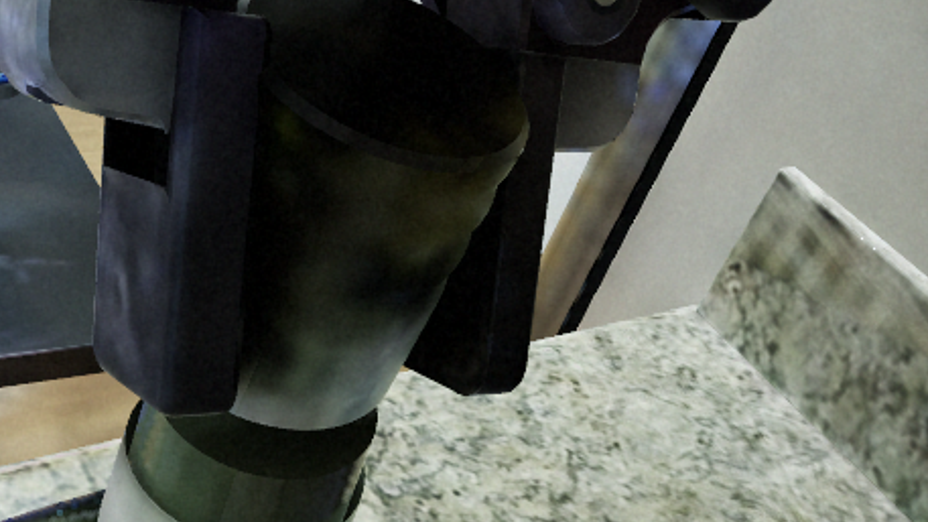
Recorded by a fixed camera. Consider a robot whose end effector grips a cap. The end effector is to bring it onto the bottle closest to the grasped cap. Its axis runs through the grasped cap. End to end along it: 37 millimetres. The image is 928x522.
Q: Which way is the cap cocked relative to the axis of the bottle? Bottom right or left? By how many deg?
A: left, 5 deg
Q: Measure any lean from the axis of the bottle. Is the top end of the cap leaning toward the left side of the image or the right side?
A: Right side
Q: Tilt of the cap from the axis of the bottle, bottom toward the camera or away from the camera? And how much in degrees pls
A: away, 2 deg
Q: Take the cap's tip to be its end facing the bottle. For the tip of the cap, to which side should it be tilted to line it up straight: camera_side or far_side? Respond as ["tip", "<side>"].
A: ["tip", "camera_side"]
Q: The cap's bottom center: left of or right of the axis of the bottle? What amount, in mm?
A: left, 2.0 mm
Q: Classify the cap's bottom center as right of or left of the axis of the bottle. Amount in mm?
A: left, 2.0 mm
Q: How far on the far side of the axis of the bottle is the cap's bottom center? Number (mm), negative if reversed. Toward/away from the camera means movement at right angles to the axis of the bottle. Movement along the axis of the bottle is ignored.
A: 1.3
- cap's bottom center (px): [271, 327]
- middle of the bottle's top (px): [268, 393]
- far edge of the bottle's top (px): [290, 324]
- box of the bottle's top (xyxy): [152, 316, 377, 479]
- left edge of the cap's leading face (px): [144, 277]
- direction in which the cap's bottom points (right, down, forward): [-0.38, 0.68, 0.63]
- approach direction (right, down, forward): [-0.31, 0.73, 0.61]
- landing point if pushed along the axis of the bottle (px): [254, 381]
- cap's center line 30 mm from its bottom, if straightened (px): [342, 106]
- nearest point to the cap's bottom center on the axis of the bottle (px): [286, 339]
